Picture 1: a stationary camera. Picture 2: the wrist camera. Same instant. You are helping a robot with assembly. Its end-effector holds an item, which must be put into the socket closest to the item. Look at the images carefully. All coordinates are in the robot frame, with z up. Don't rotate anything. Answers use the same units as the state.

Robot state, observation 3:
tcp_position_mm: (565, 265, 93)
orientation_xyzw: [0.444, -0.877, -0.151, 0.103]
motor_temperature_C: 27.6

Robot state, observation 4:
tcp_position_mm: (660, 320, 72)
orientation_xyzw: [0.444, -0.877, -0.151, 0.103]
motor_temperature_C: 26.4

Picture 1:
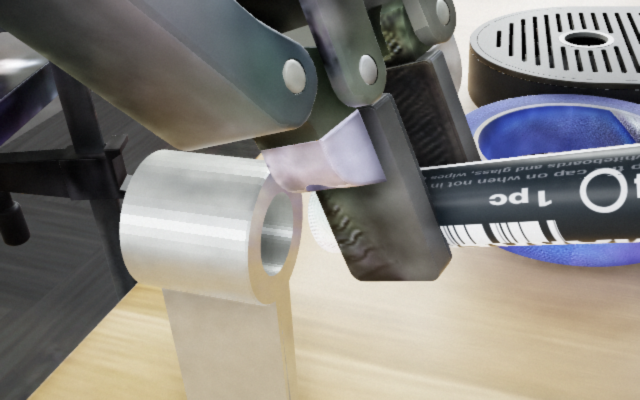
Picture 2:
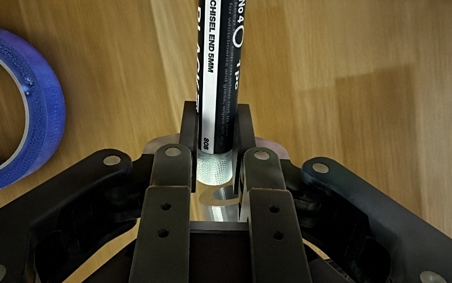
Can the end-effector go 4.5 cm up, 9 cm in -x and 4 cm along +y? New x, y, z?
(570, 360, 117)

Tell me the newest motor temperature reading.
26.4 C
